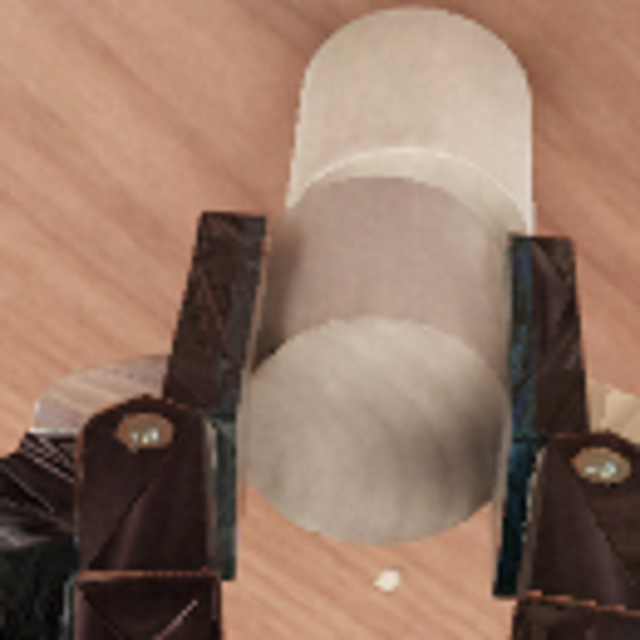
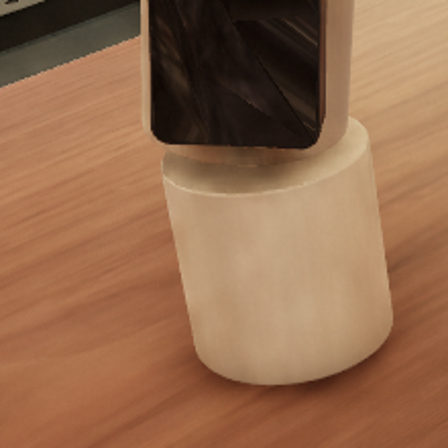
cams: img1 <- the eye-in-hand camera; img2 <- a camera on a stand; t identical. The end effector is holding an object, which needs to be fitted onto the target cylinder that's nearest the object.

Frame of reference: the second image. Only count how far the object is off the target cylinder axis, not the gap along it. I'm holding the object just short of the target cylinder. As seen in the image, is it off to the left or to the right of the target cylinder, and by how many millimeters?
To the left, 2 mm
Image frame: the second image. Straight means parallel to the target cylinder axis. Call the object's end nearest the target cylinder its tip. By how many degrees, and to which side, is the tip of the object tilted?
9° to the left
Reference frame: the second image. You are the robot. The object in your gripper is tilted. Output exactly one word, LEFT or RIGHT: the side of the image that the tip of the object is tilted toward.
LEFT
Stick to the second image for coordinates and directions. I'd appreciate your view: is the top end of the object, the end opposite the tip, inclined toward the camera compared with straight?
Yes
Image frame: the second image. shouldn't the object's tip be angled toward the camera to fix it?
yes
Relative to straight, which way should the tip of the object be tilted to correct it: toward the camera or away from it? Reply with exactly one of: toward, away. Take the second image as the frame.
toward
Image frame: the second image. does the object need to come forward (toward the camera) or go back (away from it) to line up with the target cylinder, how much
forward, 3 mm
